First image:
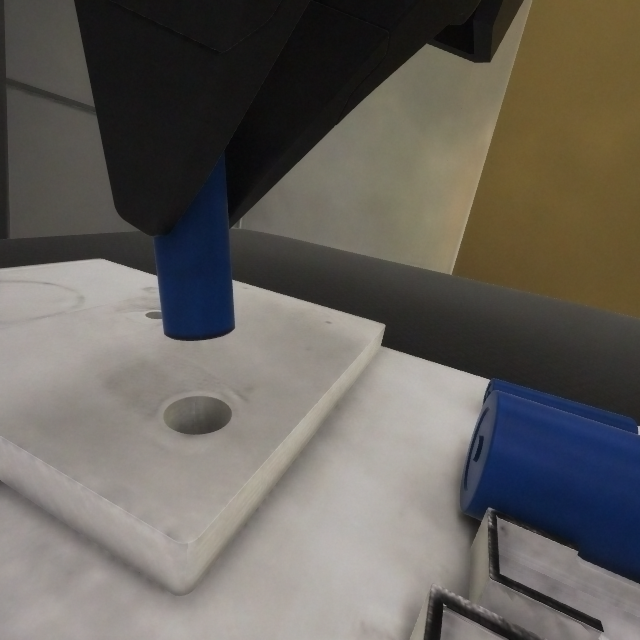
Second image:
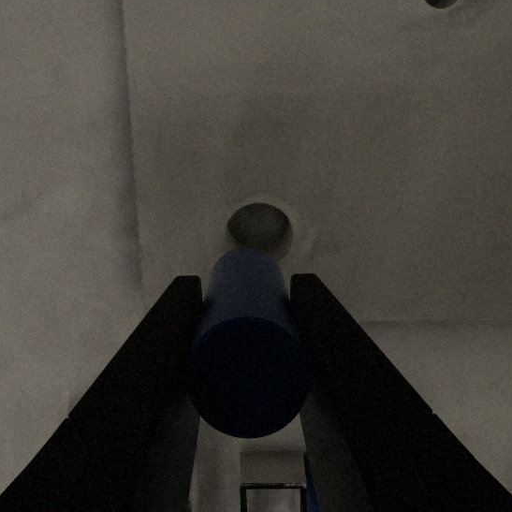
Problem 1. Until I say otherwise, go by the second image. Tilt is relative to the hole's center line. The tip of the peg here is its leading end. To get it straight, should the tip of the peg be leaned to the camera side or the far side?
Lean it 11° to the camera side.
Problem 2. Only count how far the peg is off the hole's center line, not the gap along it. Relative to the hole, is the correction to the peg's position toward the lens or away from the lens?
Toward the lens
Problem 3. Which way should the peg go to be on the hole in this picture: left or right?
right
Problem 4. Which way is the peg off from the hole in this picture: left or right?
left
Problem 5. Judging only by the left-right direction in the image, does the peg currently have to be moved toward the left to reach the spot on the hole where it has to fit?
No
